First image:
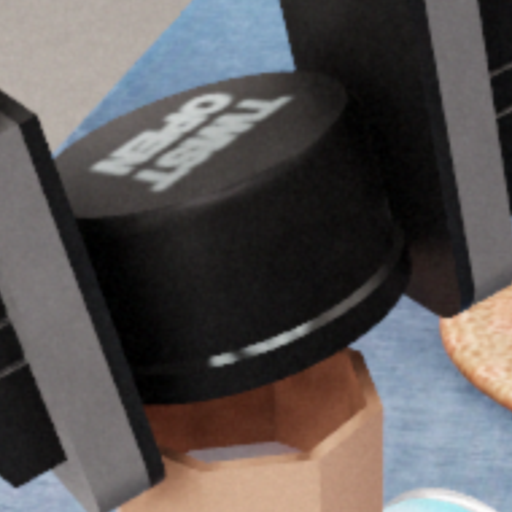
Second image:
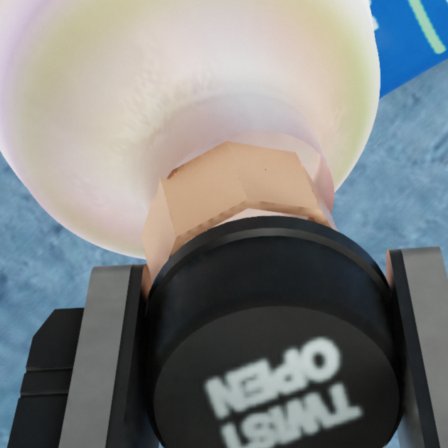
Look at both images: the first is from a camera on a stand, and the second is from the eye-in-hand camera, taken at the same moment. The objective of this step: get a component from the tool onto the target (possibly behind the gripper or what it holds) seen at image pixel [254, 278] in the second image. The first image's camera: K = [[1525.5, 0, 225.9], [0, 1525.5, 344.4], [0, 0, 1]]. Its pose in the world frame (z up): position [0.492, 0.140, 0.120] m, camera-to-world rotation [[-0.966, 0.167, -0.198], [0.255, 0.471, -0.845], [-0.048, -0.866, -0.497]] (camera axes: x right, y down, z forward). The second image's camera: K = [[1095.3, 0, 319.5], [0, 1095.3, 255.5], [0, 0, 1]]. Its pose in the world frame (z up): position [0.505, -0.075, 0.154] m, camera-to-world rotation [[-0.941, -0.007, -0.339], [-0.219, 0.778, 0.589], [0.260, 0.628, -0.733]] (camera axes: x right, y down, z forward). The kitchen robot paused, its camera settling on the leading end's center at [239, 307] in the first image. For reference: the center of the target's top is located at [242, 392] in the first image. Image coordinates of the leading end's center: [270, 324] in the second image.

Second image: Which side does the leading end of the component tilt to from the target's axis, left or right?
right
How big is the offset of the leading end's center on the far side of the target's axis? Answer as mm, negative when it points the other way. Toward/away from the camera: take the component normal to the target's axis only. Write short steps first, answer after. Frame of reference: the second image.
The second image: leading end at [270, 324], target at [254, 278]
The first image: leading end at [239, 307], target at [242, 392]
Let g be the gap along the axis, d the offset away from the second image's camera, and s the offset to the right in the second image
s ≈ 0.2 mm
In the second image it looks 6.4 mm out along the axis: 0.68 g + 0.73 d = 6.4
In the first image it looks 7.9 mm out along the axis: 0.85 g - 0.41 d + 0.33 s = 7.9
Solving: g = 9.3 mm, d = 0.1 mm
Answer: 0.1
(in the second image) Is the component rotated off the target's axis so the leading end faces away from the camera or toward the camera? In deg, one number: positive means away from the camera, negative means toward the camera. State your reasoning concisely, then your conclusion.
Leading end at [270, 324]
10 mm back along its center line: [272, 370]
If it were straight, that would be at [289, 378]
The difference has a component of 10.5 px toward the camera
At about 5.42 px/mm, that's 10.5 / 5.42 = 1.9 mm
Its rear end leans asin(1.9 / 10) = 11° that way, so its leading end points away from the camera
Answer: 11
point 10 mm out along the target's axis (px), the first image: [237, 300]
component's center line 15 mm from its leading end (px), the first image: [190, 162]
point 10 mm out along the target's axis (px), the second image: [270, 327]
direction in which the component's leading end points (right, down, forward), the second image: [-0.05, -0.52, 0.85]
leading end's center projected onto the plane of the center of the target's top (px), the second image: [255, 278]
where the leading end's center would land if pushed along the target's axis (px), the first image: [244, 392]
